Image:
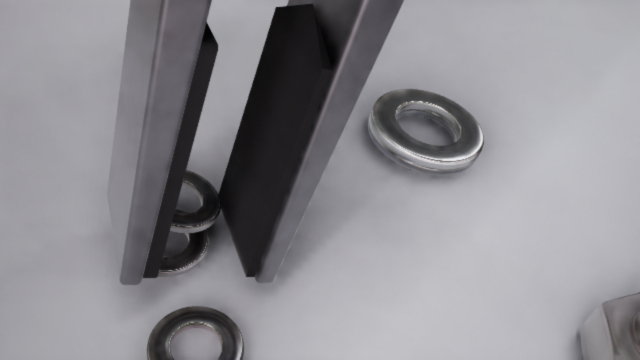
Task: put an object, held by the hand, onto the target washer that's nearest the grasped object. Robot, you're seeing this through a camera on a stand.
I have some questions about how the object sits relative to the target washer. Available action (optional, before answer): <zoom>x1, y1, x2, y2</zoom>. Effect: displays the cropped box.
<zoom>110, 120, 300, 310</zoom>
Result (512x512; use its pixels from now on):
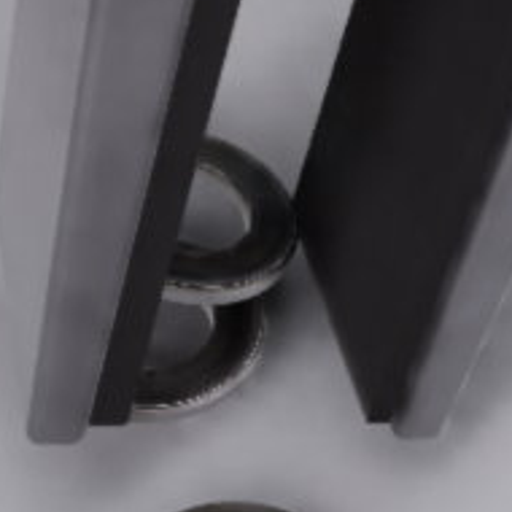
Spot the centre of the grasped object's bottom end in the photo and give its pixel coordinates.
(186, 220)
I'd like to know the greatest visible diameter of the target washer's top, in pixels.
233 px
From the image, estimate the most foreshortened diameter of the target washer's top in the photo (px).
174 px
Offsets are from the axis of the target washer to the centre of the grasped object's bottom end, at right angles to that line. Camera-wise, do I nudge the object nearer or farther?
nearer
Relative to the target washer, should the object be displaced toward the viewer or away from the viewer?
Toward the viewer
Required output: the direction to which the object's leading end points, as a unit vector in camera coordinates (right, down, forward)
[-0.38, 0.69, 0.62]
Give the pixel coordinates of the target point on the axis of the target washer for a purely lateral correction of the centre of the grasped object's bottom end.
(153, 285)
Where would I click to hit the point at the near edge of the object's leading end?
(183, 304)
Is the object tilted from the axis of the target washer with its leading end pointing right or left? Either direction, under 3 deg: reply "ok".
left
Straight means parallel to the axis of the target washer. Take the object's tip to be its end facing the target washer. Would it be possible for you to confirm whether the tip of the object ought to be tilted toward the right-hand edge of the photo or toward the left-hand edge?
It ought to be tilted toward the right-hand edge.
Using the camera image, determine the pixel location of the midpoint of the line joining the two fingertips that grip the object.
(212, 311)
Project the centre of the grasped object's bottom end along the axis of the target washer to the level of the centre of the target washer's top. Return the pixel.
(184, 253)
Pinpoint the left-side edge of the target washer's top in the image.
(33, 315)
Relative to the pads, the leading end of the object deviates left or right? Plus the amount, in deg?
Unclear from this view: somewhere between 7 deg left and 22 deg right. A closer look or another angle would help.
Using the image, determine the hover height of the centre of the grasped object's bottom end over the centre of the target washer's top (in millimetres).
4 mm
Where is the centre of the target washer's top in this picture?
(152, 318)
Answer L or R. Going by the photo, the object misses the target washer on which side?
R
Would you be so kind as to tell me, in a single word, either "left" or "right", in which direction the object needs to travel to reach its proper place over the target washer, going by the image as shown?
left
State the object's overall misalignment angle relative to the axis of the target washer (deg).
11 deg
